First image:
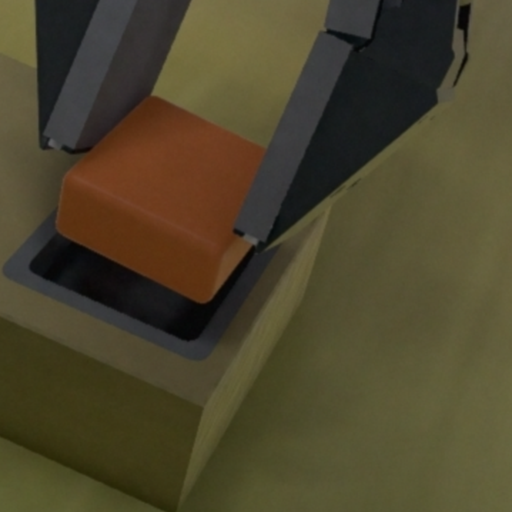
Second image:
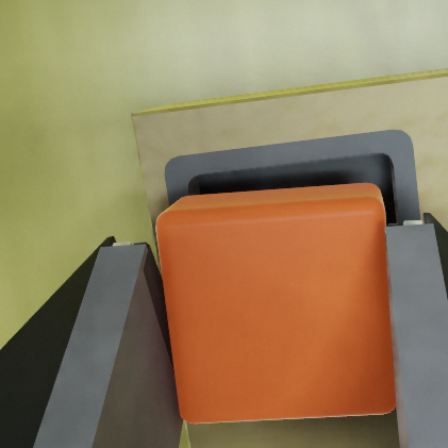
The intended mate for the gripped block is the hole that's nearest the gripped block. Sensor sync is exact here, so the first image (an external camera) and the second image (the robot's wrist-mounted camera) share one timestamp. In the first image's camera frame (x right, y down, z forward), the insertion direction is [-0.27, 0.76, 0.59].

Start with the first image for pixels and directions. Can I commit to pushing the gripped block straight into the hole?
No. Twist the gripped block 3 degrees counterclockwise, as seen from its back end. Move the gripped block 2.3 mm left. Then slide it straight in.
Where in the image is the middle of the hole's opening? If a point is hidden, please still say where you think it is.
x=151, y=251
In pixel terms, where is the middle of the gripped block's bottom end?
x=169, y=223
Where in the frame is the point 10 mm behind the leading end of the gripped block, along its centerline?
x=179, y=183
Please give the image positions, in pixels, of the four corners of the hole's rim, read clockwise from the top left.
x=114, y=167, x=267, y=234, x=193, y=345, x=23, y=269
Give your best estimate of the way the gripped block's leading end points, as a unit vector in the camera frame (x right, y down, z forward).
[-0.29, 0.75, 0.59]
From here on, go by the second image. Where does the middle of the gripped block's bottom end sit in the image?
x=286, y=284
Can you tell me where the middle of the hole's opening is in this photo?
x=301, y=263
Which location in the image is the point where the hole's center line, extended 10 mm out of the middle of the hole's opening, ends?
x=298, y=282
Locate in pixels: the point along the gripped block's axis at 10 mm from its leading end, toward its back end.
x=280, y=307
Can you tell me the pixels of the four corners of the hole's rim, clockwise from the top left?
x=185, y=176, x=392, y=151, x=413, y=348, x=217, y=368
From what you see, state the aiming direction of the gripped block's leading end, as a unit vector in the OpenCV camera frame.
[0.05, -0.18, 0.98]
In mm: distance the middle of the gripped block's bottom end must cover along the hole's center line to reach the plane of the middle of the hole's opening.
7.4 mm
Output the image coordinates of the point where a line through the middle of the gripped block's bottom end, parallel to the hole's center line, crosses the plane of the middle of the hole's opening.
x=290, y=270
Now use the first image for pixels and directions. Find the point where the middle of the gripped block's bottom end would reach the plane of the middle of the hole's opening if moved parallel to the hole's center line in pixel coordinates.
x=163, y=252
